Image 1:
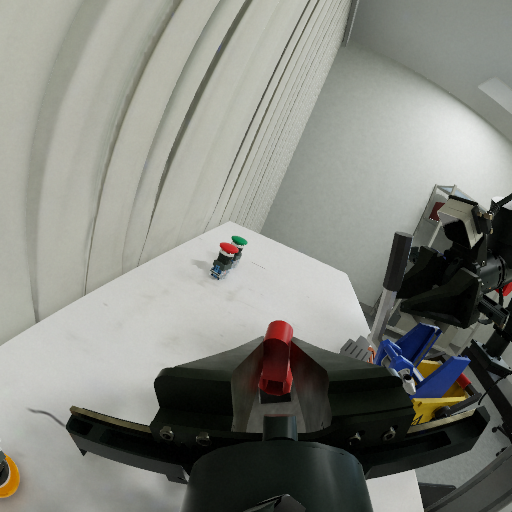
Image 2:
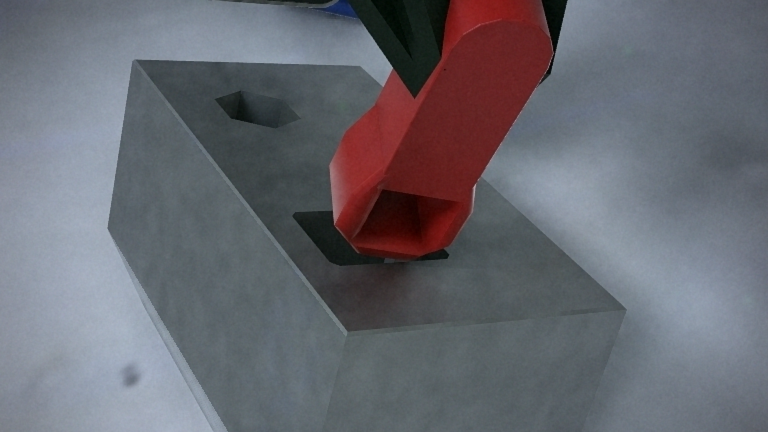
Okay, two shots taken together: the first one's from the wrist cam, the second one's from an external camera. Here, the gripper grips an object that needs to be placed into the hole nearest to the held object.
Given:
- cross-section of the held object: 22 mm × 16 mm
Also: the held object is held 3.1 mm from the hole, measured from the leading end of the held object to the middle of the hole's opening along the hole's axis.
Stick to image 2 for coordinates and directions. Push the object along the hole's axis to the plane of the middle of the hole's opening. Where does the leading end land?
(374, 241)
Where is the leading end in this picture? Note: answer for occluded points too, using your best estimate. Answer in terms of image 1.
(275, 387)
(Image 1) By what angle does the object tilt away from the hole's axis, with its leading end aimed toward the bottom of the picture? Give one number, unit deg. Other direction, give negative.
23
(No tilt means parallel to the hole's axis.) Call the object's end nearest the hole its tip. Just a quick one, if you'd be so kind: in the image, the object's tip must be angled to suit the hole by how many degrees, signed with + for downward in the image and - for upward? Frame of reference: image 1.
-23°
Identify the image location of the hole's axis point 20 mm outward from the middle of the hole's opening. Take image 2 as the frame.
(396, 137)
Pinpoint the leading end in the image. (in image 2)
(378, 226)
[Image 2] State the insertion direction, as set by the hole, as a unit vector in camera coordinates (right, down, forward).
[-0.23, 0.87, 0.44]
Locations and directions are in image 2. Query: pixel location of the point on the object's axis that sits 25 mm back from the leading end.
(429, 135)
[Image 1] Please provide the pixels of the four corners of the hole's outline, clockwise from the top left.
(257, 379), (291, 376), (294, 401), (259, 404)
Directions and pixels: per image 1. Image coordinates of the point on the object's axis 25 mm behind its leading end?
(276, 365)
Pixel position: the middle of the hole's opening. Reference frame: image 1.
(275, 390)
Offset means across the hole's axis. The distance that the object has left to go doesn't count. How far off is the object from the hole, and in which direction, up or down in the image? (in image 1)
2 mm up
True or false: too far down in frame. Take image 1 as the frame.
False
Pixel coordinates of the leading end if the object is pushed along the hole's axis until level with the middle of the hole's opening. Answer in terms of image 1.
(275, 387)
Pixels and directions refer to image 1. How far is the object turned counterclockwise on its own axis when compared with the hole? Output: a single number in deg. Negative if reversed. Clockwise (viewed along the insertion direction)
-16
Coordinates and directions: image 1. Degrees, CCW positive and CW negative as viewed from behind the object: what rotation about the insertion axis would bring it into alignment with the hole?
16°
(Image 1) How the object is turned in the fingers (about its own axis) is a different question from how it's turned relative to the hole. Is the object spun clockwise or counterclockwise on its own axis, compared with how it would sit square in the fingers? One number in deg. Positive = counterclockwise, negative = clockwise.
-11
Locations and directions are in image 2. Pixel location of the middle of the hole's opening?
(370, 235)
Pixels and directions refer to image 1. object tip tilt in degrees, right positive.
-2
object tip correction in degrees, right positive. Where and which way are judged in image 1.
2
